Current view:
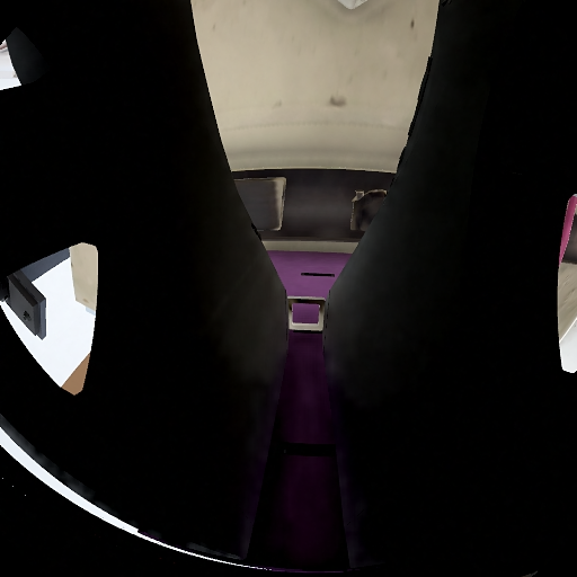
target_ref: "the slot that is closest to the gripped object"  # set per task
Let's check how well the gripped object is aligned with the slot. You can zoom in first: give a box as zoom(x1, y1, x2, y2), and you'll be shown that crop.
zoom(250, 270, 380, 400)
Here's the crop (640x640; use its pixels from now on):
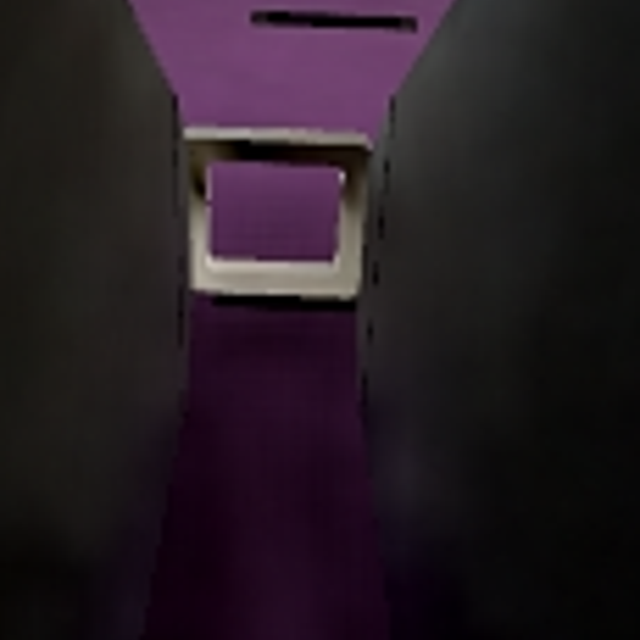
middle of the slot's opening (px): (333, 297)
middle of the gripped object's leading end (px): (270, 288)
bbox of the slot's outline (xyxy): [237, 281, 429, 313]
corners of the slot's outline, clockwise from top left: (240, 281), (427, 289), (429, 313), (237, 304)
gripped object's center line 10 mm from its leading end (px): (275, 175)
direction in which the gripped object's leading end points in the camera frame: [0.00, 0.89, 0.46]
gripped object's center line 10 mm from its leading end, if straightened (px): (274, 177)
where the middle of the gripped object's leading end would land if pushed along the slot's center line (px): (269, 320)
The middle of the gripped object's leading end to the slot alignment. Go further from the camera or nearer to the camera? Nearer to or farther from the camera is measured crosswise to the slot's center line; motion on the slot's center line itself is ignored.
further
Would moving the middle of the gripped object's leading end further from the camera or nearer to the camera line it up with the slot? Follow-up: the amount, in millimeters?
3.2 mm further
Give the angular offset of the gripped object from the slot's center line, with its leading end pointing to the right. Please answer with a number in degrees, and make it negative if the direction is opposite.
-0.3
